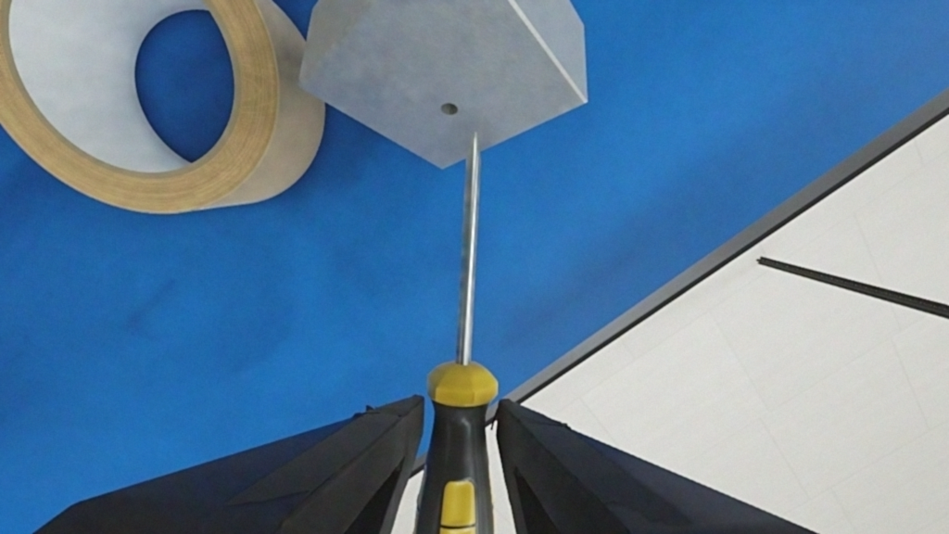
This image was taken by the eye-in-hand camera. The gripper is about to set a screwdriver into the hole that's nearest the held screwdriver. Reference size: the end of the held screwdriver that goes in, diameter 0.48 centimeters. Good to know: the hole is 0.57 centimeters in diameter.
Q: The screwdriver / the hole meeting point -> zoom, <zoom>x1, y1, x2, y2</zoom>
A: <zoom>400, 90, 530, 220</zoom>
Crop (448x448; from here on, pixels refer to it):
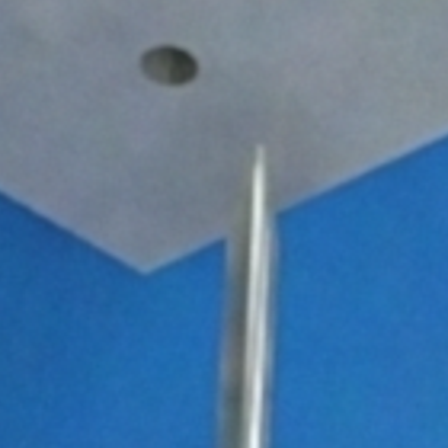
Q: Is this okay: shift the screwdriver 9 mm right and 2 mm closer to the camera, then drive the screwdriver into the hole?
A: No. That move goes the wrong way. Swing the screwdriver's rear end 12.2 degrees closer to the camera, pivoting on its leading end. Move the screwdriver 9 mm left and 2 mm closer to the camera. Then slide it straight in.
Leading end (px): (257, 148)
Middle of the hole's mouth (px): (169, 66)
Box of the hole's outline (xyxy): [139, 45, 199, 86]
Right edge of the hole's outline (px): (199, 69)
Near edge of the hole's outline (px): (169, 45)
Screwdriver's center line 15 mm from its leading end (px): (248, 304)
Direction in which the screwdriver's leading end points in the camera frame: [0.06, -1.00, 0.03]
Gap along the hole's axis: 7 mm
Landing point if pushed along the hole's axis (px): (260, 87)
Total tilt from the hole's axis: 12.2 degrees
